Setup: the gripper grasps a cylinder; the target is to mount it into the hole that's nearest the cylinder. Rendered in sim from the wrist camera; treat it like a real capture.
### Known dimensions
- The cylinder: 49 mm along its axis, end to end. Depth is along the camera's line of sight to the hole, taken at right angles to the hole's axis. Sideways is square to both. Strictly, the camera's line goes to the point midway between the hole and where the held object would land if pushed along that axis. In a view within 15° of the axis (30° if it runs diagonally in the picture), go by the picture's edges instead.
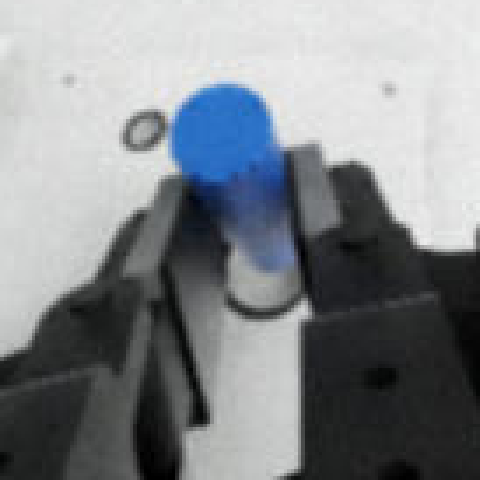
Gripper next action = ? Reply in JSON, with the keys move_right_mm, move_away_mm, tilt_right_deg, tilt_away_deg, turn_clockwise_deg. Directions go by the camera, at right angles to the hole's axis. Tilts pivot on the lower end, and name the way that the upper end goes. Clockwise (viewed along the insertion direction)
{"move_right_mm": -4.5, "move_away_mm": -1.1, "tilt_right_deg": 0, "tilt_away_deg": 8, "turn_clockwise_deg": 0}
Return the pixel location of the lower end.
[272, 232]
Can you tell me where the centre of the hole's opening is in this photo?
[265, 266]
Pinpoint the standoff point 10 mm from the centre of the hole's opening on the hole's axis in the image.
[254, 247]
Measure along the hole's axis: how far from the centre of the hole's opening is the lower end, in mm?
9 mm
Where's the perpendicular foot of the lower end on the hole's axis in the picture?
[255, 248]
